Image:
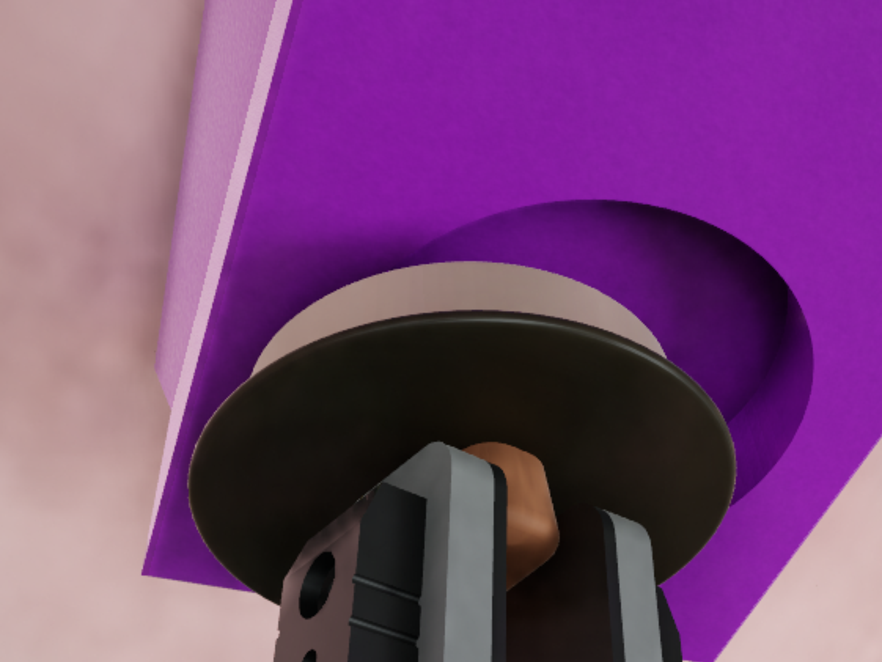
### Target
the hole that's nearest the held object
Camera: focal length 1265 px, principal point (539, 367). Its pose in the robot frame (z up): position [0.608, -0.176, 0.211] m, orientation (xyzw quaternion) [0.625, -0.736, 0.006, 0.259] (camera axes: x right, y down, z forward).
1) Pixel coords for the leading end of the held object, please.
(462, 412)

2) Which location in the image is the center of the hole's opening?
(570, 405)

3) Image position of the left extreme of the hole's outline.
(325, 433)

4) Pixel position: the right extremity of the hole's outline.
(813, 377)

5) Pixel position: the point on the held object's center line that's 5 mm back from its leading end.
(464, 445)

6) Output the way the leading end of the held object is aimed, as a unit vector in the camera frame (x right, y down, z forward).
[-0.07, -0.75, 0.66]

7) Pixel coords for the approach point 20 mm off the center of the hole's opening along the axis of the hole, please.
(589, 526)

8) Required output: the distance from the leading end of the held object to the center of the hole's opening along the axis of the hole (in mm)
4.9 mm

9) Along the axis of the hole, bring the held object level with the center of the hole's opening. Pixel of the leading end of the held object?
(461, 384)

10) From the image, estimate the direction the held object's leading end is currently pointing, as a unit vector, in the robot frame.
[0.45, -0.32, -0.84]

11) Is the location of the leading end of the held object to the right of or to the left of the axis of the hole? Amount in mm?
Left, 13.0 mm

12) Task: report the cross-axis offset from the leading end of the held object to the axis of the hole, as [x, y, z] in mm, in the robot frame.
[-5.1, -13.0, 2.6]

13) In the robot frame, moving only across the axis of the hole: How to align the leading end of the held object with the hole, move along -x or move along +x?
-x

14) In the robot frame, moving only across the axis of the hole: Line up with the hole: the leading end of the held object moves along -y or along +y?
-y

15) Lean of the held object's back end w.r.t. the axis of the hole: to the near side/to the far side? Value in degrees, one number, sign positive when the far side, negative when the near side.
+7

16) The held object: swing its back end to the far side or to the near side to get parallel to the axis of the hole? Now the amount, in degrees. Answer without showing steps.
Near side, 7°

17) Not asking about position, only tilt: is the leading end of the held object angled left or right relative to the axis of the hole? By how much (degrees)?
Right, 1°

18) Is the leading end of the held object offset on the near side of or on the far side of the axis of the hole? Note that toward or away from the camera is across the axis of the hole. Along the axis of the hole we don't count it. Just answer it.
Near side
